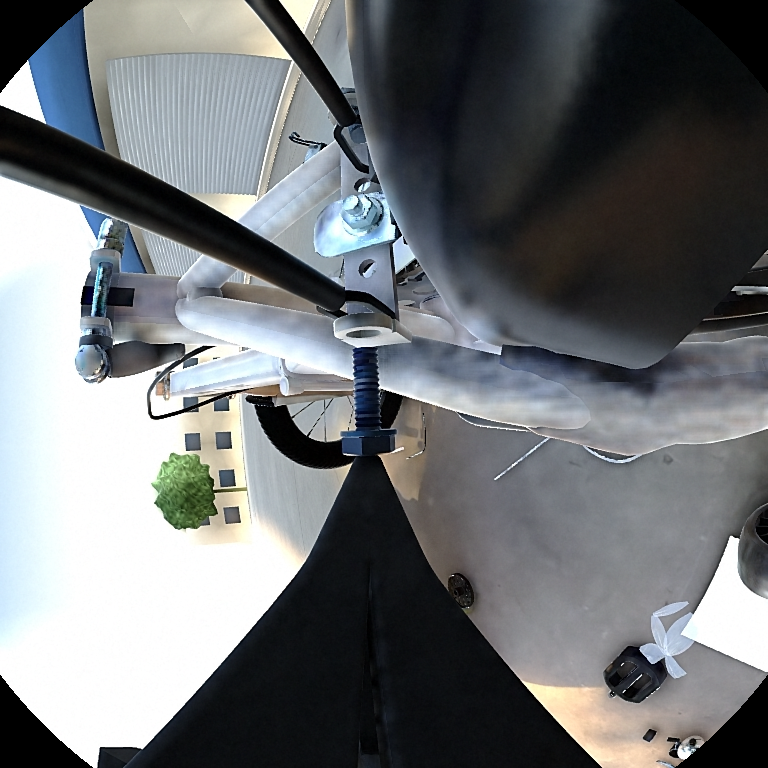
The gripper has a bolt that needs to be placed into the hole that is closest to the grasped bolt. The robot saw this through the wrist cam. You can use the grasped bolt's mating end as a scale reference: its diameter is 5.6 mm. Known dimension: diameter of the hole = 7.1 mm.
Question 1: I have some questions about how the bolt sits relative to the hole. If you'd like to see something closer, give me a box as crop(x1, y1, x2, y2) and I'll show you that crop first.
crop(290, 320, 490, 520)
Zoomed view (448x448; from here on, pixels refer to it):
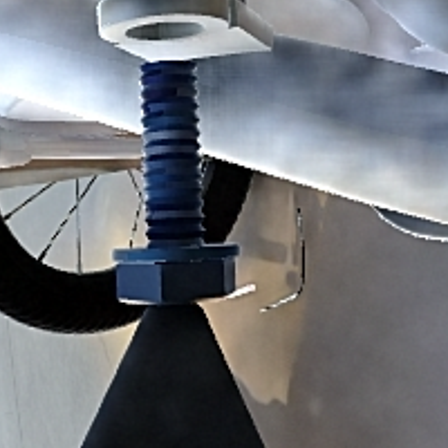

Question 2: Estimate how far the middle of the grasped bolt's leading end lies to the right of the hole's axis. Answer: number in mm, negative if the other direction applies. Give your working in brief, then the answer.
Leading end at [167, 67], hole at [164, 31]
Gap along the axis ≈ 2.7 mm
Pushed straight in, it lands at [166, 39]
Its miss has a component of 1.3 px to the right
Scale that way ≈ 10.64 px/mm
Offset = 1.3 / 10.64 = 0.1 mm
So: 0.1

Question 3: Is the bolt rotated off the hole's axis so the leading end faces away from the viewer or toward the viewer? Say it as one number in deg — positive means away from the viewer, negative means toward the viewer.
1

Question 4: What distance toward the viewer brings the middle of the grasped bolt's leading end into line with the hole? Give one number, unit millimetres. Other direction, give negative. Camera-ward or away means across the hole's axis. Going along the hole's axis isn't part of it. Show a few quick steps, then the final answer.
Leading end at [167, 67], hole at [164, 31]
Gap along the axis ≈ 2.7 mm
Pushed straight in, it lands at [166, 39]
Its miss has a component of 8.1 px away from the viewer
Scale that way ≈ 2.52 px/mm
Offset = 8.1 / 2.52 = 3.2 mm
So: 3.2
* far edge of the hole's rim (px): [165, 40]
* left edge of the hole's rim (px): [125, 33]
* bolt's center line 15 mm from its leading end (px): [174, 224]
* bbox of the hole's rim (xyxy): [125, 21, 203, 40]
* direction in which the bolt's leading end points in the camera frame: [-0.05, -0.99, 0.12]
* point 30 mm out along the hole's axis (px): [183, 360]
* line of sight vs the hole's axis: 76°
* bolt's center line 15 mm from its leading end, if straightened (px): [176, 224]
